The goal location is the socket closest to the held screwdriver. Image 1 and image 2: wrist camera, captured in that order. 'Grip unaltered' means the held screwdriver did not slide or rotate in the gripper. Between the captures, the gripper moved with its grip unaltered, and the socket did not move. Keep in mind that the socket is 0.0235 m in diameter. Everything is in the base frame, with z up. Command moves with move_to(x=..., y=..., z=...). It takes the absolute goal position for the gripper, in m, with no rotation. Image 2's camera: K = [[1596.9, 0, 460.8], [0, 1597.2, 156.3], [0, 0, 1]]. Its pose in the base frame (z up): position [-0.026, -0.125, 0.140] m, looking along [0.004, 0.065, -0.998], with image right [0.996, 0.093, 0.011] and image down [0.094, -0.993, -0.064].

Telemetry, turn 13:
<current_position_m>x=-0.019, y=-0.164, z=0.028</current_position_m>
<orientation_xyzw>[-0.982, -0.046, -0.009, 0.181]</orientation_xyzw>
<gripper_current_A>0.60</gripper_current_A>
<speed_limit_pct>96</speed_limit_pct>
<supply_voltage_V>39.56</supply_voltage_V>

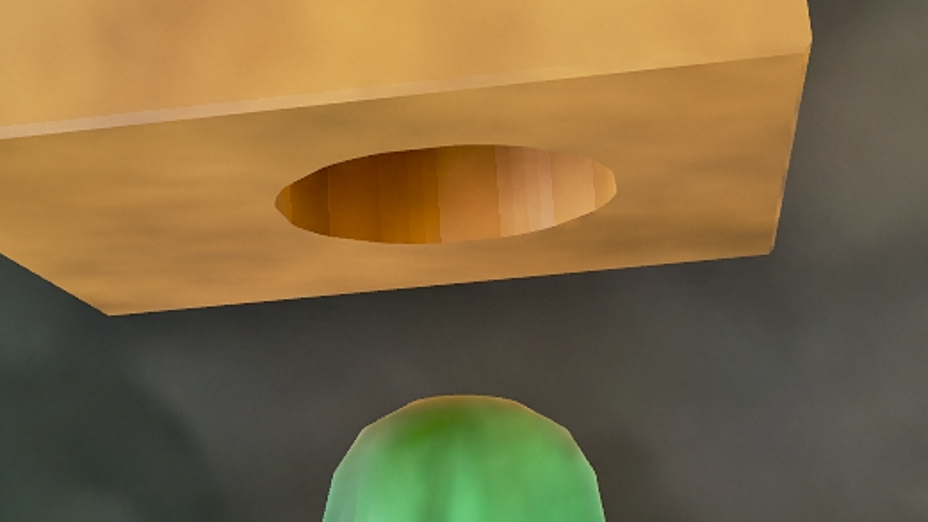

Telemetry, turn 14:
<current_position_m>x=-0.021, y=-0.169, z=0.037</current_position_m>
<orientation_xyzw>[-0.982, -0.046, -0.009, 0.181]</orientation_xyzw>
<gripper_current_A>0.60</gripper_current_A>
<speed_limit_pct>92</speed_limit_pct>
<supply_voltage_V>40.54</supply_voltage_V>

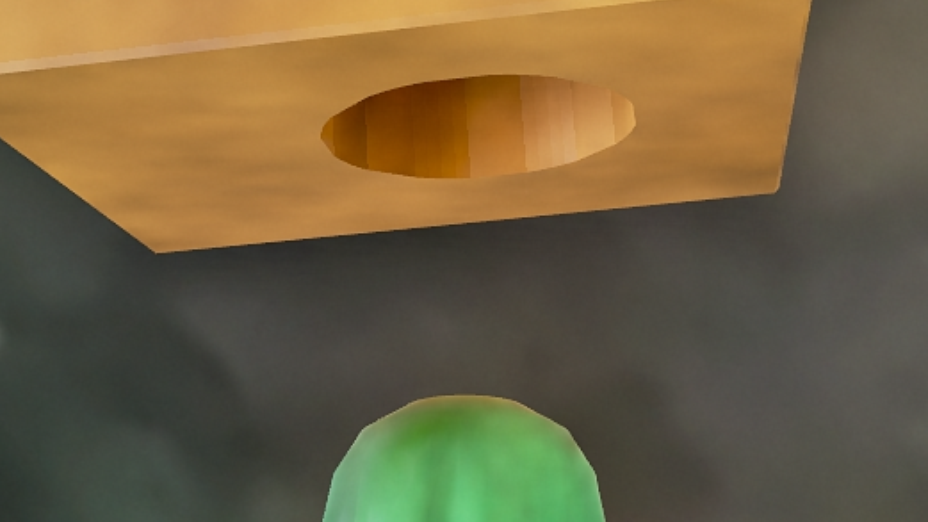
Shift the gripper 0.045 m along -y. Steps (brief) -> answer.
Now at x=-0.021, y=-0.169, z=0.037
Move by x=0.000, y=-0.045, z=0.000
x: -0.021 + 0.000 = -0.021
y: -0.169 - 0.045 = -0.214
z: 0.037 + 0.000 = 0.037
Answer: move_to(x=-0.021, y=-0.214, z=0.037)

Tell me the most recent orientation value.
[-0.982, -0.046, -0.009, 0.181]
